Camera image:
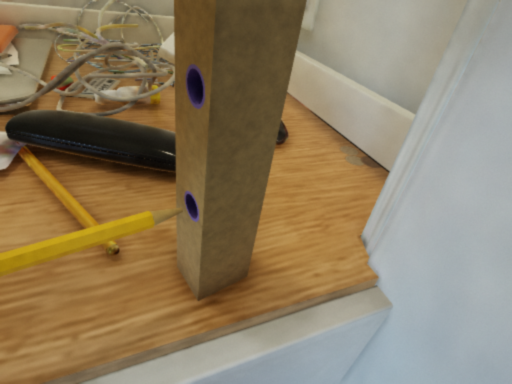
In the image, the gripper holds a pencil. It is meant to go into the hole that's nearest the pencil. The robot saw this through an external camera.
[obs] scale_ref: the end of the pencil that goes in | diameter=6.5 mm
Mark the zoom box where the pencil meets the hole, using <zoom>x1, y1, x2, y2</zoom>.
<zoom>110, 150, 210, 250</zoom>
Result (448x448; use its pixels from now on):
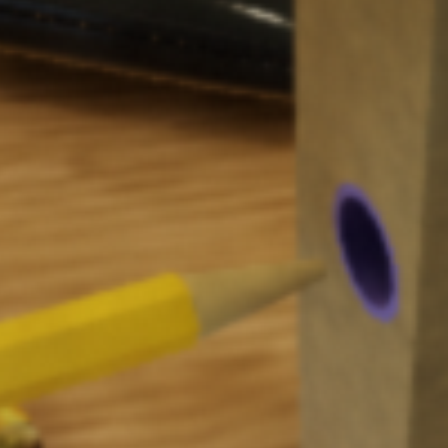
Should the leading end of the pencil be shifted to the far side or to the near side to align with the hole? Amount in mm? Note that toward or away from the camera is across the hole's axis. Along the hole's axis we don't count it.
near side, 2.5 mm
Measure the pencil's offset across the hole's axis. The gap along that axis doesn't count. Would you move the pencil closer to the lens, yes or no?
Yes
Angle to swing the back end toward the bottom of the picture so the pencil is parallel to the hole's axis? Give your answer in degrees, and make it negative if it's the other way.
0.7
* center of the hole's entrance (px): (365,252)
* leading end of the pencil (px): (323,267)
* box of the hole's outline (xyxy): [339, 195, 392, 309]
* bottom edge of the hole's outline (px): (383,308)
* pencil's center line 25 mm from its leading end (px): (76,342)
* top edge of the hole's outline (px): (347,196)
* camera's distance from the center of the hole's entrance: 14.6 cm
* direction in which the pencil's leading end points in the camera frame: [0.79, -0.25, 0.56]
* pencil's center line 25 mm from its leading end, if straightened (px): (76,345)
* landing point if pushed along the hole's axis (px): (357,256)
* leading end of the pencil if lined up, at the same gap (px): (330,263)
